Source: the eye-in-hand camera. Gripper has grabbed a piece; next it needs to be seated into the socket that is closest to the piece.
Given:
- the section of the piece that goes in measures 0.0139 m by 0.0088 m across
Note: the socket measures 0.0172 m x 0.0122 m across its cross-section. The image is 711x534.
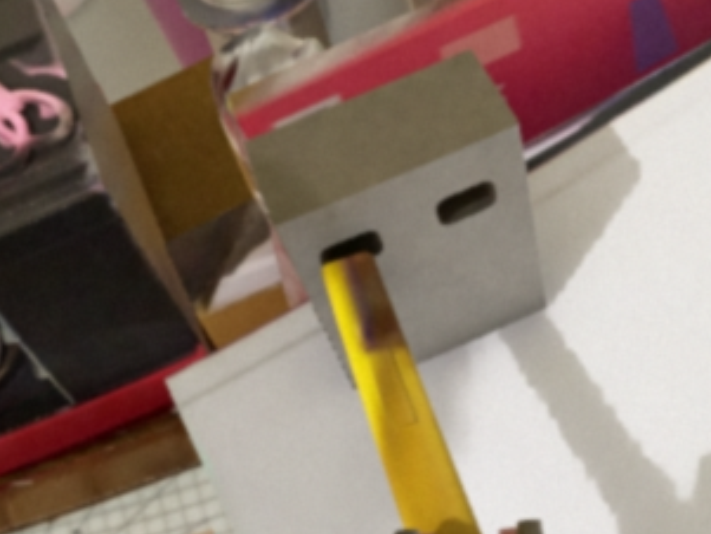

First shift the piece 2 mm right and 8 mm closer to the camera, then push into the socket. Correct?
No. That move goes the wrong way. Tilt the piece's back end 2 degrees right and 12 degrees farther from the camera, pivoting on its leading end. Roll it 4 degrees counterclockwise, as seen from its back end. Move the piece 2 mm right and 8 mm farther from the camera. Then slide it straight in.
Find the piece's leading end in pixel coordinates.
[347, 264]
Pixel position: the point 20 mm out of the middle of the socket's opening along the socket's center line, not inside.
[376, 309]
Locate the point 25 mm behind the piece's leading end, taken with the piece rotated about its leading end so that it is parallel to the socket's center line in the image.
[379, 341]
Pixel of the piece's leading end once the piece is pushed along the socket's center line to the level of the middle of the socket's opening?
[336, 238]
